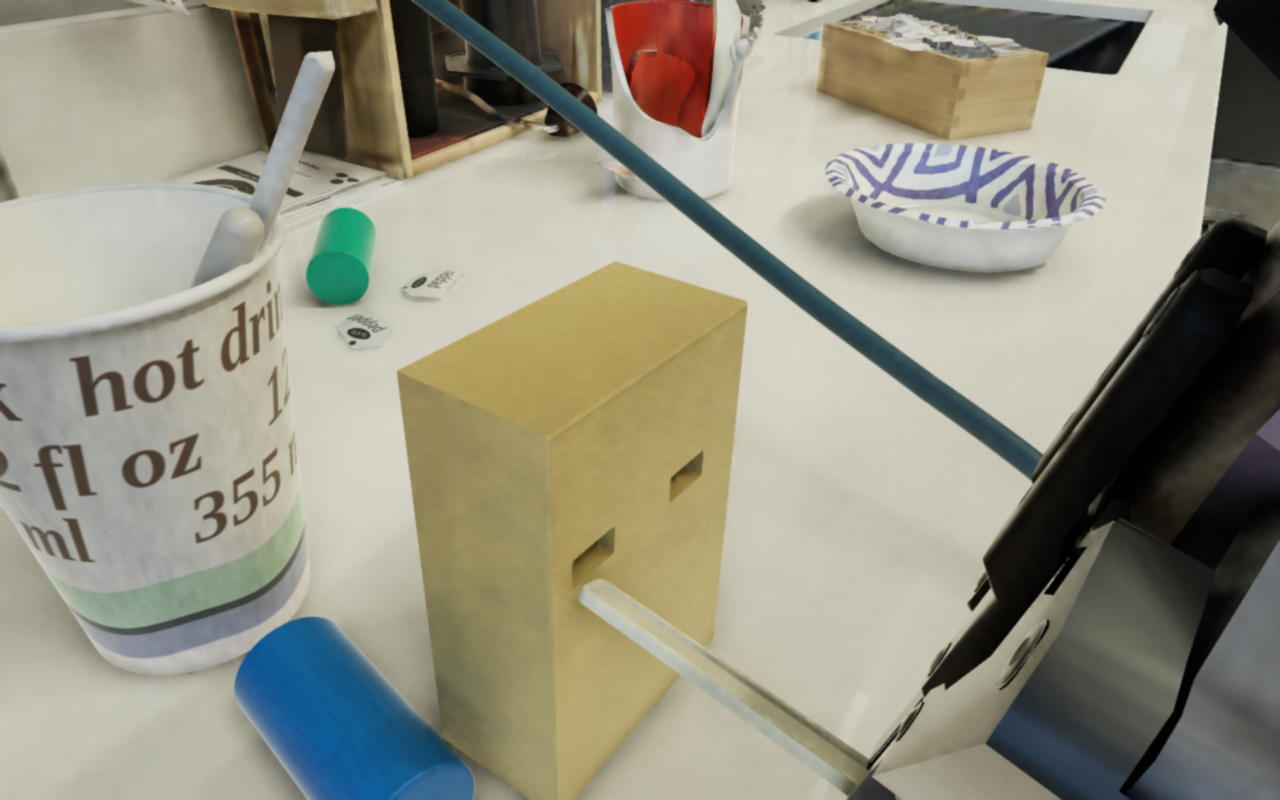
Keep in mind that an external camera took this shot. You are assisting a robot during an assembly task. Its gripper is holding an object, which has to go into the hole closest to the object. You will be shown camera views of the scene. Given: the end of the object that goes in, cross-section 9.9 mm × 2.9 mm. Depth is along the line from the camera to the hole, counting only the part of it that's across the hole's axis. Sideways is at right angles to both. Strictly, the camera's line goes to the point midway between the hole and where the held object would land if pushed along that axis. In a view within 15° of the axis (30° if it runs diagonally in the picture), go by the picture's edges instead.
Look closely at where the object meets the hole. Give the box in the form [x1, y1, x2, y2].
[500, 480, 760, 740]
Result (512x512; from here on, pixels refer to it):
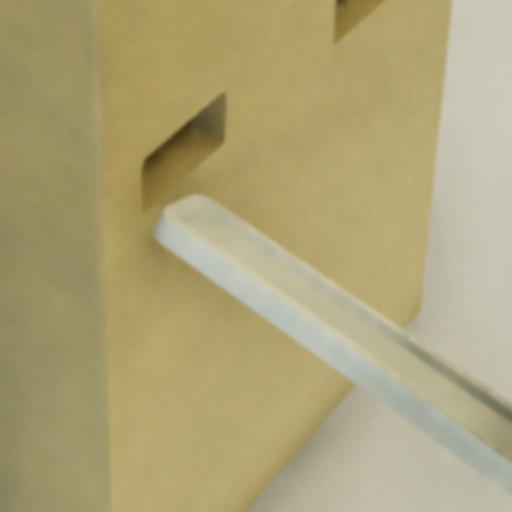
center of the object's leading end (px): x=174, y=211
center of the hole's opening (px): x=184, y=151
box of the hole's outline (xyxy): [141, 89, 226, 216]
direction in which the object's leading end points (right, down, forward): [-0.80, -0.47, 0.37]
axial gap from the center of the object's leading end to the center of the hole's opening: 2.0 mm
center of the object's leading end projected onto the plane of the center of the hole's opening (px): x=158, y=203
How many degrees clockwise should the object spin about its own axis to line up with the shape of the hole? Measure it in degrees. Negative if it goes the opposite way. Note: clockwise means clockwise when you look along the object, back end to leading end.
-25
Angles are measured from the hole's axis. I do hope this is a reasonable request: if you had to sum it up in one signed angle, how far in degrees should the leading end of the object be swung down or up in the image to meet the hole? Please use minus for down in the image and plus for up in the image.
-7°
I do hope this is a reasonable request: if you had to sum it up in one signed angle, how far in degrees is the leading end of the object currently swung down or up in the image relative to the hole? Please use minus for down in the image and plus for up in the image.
+7°
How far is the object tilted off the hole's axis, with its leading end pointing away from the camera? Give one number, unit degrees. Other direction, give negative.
-8
